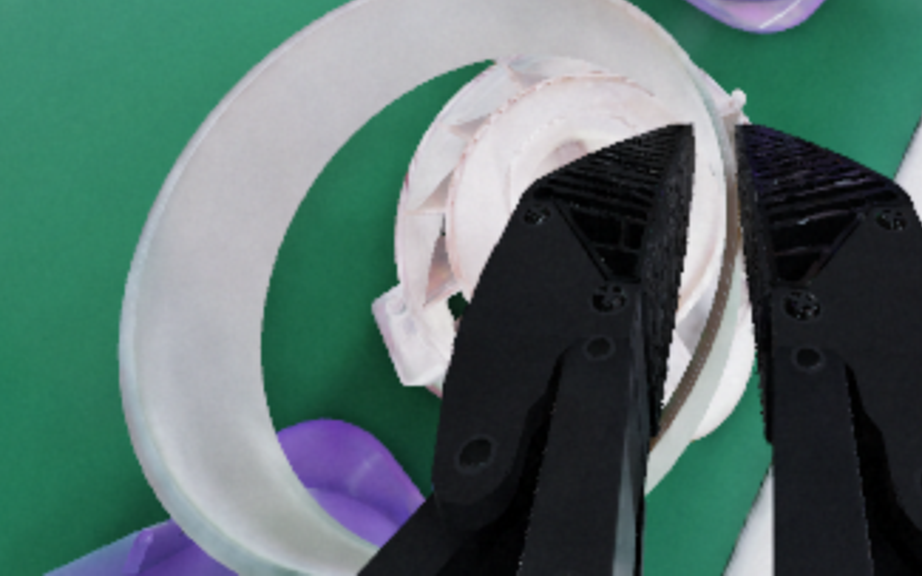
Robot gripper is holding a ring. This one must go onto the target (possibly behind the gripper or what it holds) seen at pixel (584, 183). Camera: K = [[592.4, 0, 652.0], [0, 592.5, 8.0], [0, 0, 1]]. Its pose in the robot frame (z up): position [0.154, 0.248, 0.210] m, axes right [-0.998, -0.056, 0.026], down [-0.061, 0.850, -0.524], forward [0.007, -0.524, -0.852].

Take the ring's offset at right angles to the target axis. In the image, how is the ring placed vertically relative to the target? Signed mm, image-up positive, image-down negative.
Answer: -23.0 mm
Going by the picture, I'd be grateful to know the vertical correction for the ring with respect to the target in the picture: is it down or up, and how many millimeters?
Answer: Up, 23.0 mm
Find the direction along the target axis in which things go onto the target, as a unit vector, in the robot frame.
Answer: [0.00, 0.00, -1.00]
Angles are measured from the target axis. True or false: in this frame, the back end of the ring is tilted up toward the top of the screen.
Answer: True
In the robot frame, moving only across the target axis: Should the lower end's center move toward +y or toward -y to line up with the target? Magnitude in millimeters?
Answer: -y, 24.1 mm
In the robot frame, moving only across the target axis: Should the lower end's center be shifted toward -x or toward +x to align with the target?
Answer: -x
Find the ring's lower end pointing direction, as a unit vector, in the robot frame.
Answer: [-0.07, 0.07, -1.00]
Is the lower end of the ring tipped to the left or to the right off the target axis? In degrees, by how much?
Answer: right, 4 deg
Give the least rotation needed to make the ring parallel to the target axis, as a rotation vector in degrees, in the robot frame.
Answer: [-4, -4, 0]
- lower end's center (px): (502, 252)
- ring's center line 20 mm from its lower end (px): (481, 232)
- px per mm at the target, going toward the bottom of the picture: 3.2
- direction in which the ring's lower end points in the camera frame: [0.04, 0.58, 0.81]
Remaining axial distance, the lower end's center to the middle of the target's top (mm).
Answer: Can't tell exactly at this size: about 0 to 19 mm. A closer look would settle it.
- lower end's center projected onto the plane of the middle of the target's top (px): (513, 262)
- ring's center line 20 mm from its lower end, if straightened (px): (486, 238)
